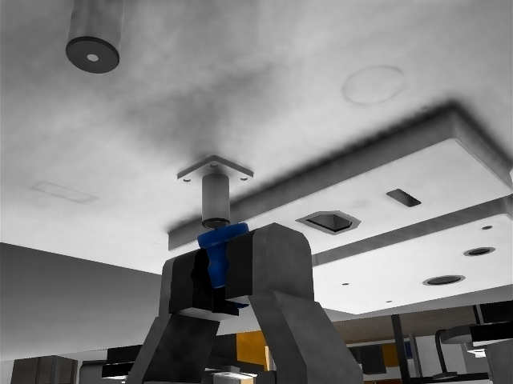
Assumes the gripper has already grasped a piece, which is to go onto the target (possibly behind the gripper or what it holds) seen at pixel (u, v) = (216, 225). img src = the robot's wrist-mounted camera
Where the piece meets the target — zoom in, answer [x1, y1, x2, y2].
[140, 180, 300, 340]
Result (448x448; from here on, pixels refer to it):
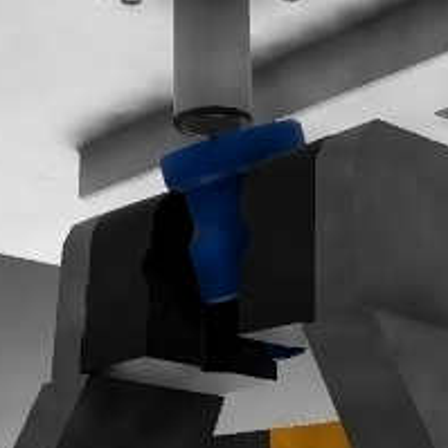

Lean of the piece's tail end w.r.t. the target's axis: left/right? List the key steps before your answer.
Leading end at (229, 138)
20 mm back along its center line: (284, 334)
If it were straight, that would be at (232, 339)
The difference has a component of 53.6 px right
At about 10.51 px/mm, that's 53.6 / 10.51 = 5.1 mm
Its tail end leans asin(5.1 / 20) = 15° that way, so its leading end points left
So: Right

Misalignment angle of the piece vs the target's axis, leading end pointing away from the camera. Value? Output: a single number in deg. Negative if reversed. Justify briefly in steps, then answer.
If it were straight, the piece would be seen about 69° from end-on
It's seen about 86° from end-on
Its tail end leans 86 - 69 = 17° away from the camera, so its leading end points towards the camera
So: -17

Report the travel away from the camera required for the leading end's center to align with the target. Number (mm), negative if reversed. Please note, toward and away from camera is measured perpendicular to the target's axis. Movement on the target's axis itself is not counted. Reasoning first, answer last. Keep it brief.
Leading end at (229, 138), target at (213, 126)
Gap along the axis ≈ 4.0 mm
Pushed straight on, it lands at (228, 101)
Its miss has a component of 24.2 px towards the camera
Scale that way ≈ 3.64 px/mm
Offset = 24.2 / 3.64 = 6.6 mm
So: 6.6

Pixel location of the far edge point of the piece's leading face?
(223, 145)

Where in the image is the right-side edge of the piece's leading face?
(299, 118)

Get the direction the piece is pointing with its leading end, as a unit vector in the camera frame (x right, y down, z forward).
[-0.28, -0.95, 0.13]

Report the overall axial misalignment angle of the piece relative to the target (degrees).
22
